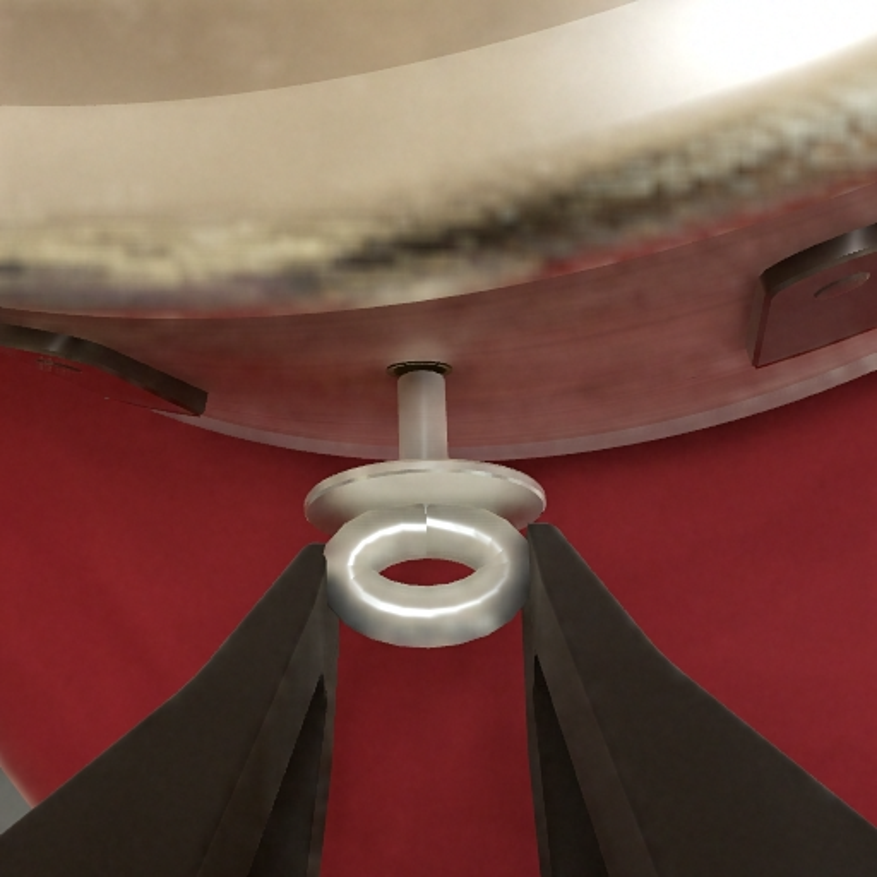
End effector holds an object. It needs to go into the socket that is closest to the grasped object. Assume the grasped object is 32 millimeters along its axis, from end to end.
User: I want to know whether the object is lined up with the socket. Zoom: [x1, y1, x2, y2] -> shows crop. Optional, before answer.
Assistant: [250, 350, 560, 660]
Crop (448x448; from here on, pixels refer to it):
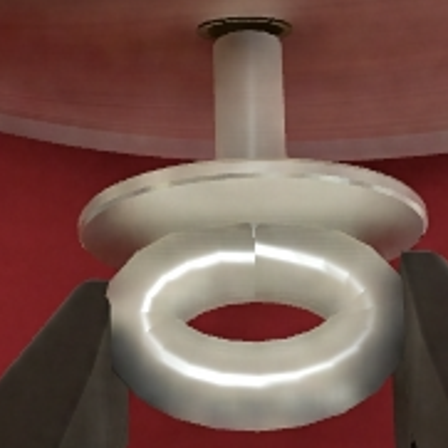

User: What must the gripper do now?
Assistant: Swing the object's rear end 12.6° away from the viewer, pivoting on its leading end. Then push it straight in.

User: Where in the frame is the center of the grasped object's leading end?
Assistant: (247, 45)

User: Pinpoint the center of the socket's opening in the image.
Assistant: (244, 32)

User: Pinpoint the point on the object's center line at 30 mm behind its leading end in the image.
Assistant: (258, 407)

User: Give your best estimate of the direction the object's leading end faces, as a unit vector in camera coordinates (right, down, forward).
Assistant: [-0.04, -0.92, 0.38]

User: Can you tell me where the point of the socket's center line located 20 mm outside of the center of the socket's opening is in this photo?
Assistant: (249, 275)

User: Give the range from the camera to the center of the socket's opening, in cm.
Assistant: 12.0 cm

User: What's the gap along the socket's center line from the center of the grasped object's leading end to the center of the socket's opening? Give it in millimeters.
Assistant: 1.1 mm

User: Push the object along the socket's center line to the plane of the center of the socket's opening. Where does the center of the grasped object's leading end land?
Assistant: (247, 32)
